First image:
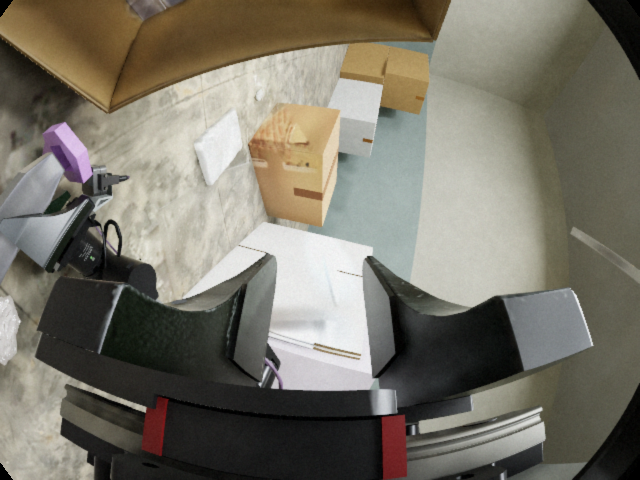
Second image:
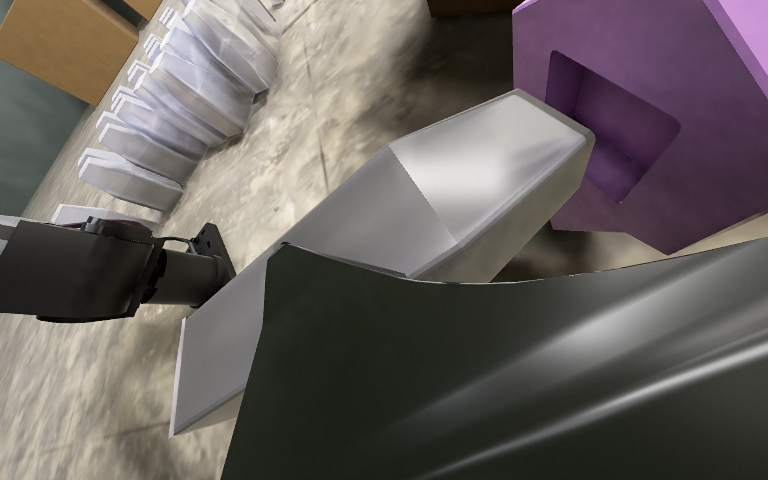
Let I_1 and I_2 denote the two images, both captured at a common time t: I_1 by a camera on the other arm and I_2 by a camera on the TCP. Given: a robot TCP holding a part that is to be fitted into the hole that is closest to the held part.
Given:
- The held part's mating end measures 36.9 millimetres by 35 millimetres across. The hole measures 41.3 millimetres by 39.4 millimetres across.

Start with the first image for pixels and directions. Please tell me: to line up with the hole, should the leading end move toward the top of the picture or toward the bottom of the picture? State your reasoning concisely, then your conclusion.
Leading end at (55, 161), hole at (61, 158)
Gap along the axis ≈ 9.9 mm
Pushed straight in, it lands at (60, 156)
Its miss has a component of 2.4 px toward the top of the picture
Scale that way ≈ 0.73 px/mm
Offset = 2.4 / 0.73 = 3.3 mm
So: down
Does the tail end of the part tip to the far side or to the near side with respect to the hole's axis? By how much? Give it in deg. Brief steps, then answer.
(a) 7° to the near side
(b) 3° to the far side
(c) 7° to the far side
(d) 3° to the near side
If it were straight, the part would be seen about 73° from end-on
It's seen about 76° from end-on
Its tail end leans 76 - 73 = 3° to the far side, so its leading end points to the near side
So: b
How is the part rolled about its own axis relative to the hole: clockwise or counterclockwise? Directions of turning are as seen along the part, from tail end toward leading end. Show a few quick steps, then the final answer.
Across its leading end, its midline runs from (49, 152) to (62, 170)
Matched to the hole, that would run from (49, 152) to (61, 170)
So it's rolled about 2° counterclockwise
So: counterclockwise
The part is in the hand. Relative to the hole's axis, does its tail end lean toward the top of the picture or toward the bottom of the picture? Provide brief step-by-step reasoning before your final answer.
Leading end at (55, 161)
50 mm back along its center line: (30, 192)
If it were straight, that would be at (28, 190)
The difference has a component of 2.4 px toward the bottom of the picture
At about 0.78 px/mm, that's 2.4 / 0.78 = 3.1 mm
Its tail end leans asin(3.1 / 50) = 4° that way, so its leading end points toward the top of the picture
So: down
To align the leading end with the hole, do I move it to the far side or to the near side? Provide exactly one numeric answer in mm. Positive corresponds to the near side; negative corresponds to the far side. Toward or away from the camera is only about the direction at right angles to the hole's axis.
-3.1
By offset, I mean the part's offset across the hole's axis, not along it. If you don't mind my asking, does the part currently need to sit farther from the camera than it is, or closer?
farther
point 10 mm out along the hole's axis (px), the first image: (56, 163)
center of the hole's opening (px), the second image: (587, 132)
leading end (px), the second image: (548, 140)
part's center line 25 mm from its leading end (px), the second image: (482, 187)
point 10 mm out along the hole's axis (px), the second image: (555, 151)
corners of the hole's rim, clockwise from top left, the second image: (551, 47), (686, 124), (618, 205), (540, 137)
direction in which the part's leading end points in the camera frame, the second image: [0.78, -0.57, -0.27]
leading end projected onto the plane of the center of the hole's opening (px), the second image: (579, 121)
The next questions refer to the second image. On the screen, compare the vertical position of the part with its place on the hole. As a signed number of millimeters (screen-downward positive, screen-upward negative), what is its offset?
-4.5 mm
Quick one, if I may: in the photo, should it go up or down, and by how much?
Down, 4.5 mm
